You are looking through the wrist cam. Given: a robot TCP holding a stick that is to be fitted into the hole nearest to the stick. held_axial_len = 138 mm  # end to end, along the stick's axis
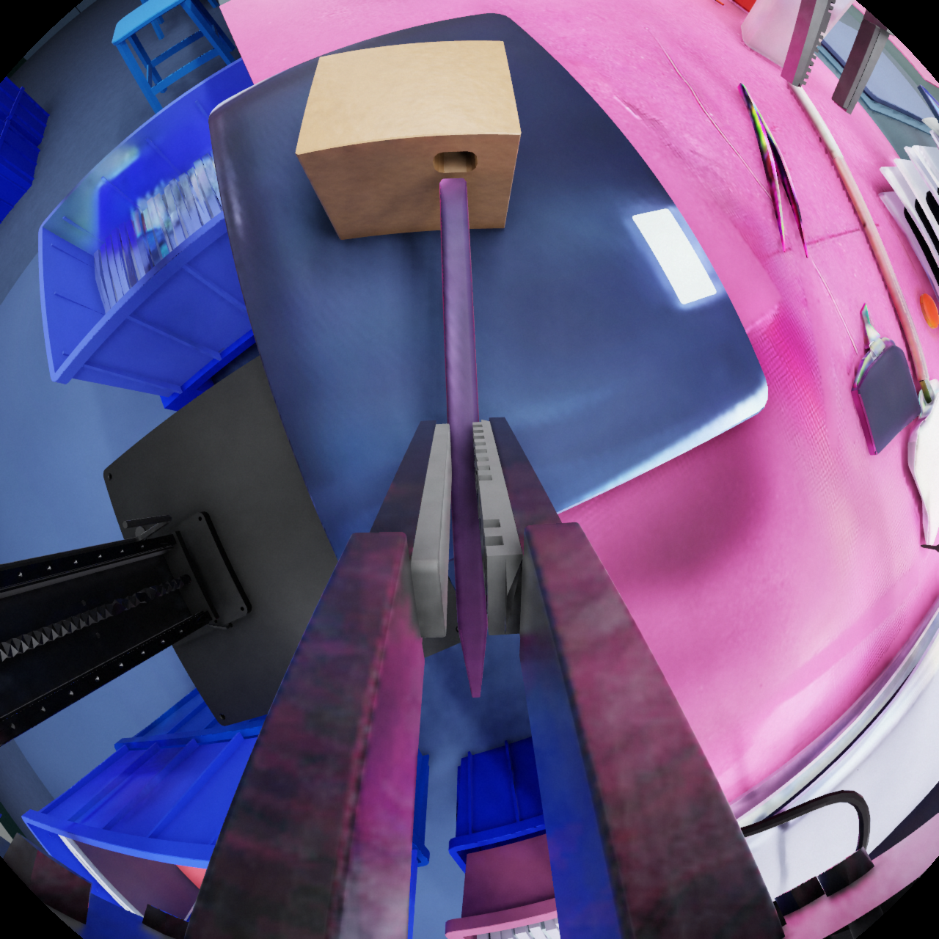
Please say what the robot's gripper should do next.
Shift the stick 1.8 mm toward the viewer. Then slide it straight in.

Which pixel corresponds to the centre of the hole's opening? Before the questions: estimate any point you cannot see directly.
(455, 162)

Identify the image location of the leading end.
(452, 179)

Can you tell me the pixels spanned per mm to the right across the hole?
3.7

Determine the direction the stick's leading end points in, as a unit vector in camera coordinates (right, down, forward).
[-0.05, -1.00, -0.02]

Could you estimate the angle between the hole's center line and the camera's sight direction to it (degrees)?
47.6

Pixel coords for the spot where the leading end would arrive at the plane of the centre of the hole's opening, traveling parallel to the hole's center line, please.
(452, 166)
